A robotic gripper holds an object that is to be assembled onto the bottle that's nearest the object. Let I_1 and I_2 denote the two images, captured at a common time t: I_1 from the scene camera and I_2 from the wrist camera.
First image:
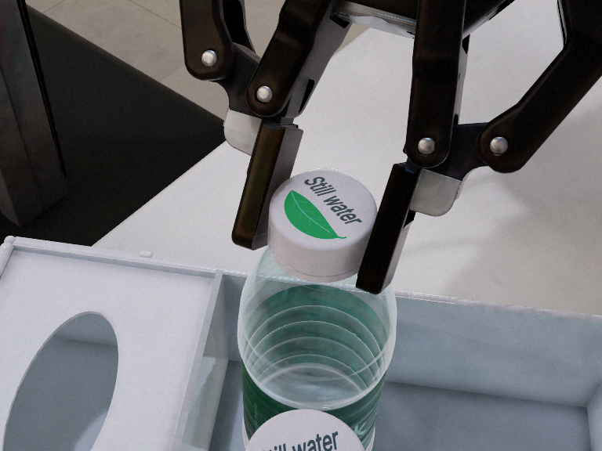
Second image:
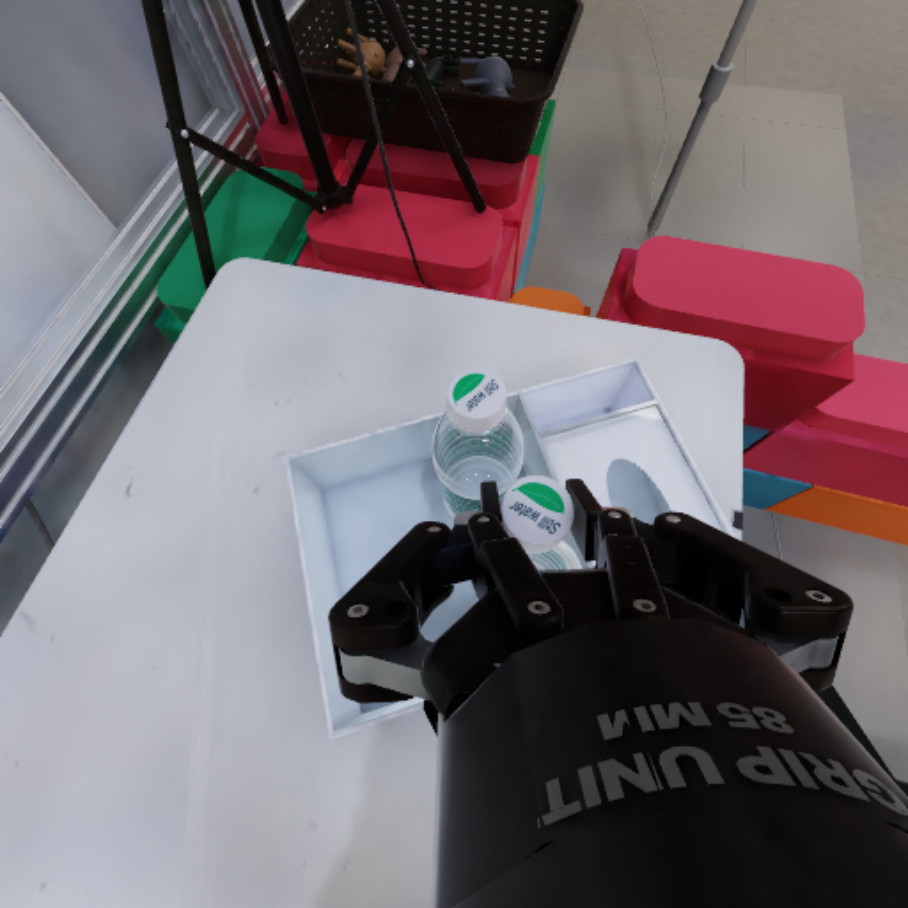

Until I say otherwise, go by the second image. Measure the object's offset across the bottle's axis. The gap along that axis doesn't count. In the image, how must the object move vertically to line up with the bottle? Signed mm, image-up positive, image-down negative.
-21 mm
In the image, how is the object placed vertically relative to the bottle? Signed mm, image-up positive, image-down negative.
+21 mm
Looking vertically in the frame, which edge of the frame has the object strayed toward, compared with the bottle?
The top edge
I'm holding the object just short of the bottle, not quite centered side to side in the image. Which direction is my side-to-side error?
Leftward.
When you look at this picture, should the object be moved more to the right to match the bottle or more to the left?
right
